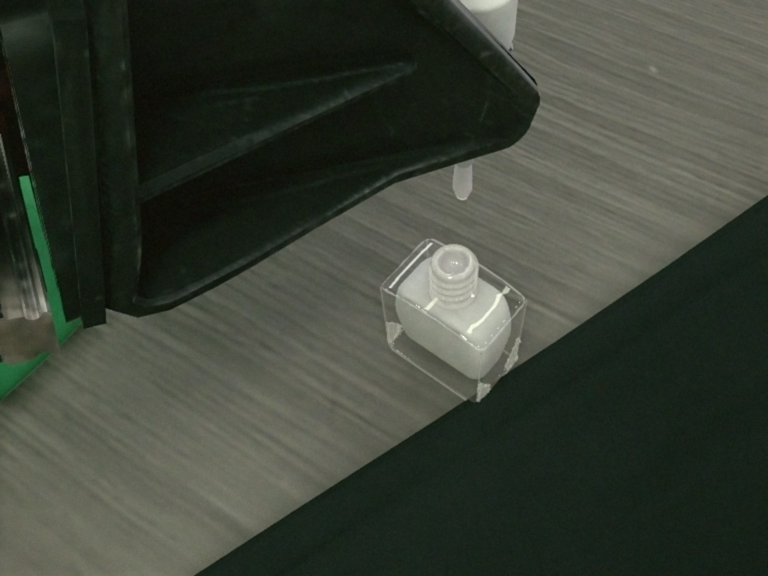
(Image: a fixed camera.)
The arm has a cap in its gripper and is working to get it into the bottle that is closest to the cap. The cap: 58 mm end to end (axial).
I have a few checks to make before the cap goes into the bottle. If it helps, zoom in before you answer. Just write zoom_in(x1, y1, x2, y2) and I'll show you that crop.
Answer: zoom_in(380, 140, 570, 330)
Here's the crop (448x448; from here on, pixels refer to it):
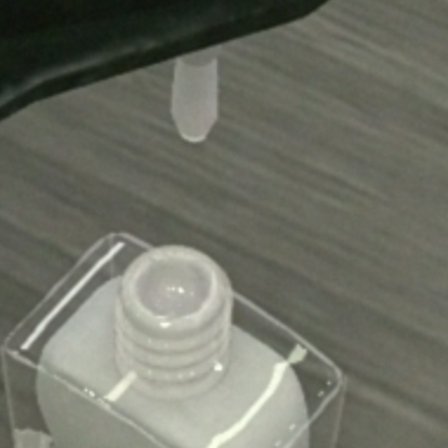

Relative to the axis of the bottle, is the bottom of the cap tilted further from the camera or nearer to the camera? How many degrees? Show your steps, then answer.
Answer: If it were straight, the cap would be seen about 40° from end-on
It's seen about 39° from end-on
Its top leans 40 - 39 = 1° nearer to the camera, so its bottom points further from the camera
Answer: 1° further

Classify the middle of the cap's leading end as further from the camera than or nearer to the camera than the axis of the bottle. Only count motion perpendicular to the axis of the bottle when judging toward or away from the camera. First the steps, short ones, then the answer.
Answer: Bottom at (193, 133), bottle at (173, 285)
Gap along the axis ≈ 18.3 mm
Pushed straight in, it lands at (189, 249)
Its miss has a component of 35.9 px further from the camera
Scale that way ≈ 8.1 px/mm
Offset = 35.9 / 8.1 = 4.4 mm
Answer: further

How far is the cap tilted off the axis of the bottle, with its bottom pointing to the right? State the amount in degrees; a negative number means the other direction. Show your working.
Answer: Bottom at (193, 133)
10 mm back along its center line: (196, 62)
If it were straight, that would be at (195, 61)
The difference has a component of 1.2 px to the right
At about 11.22 px/mm, that's 1.2 / 11.22 = 0.1 mm
Its top leans asin(0.1 / 10) = 1° that way, so its bottom points to the left
Answer: -1
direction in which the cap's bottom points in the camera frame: [0.04, 0.55, 0.84]
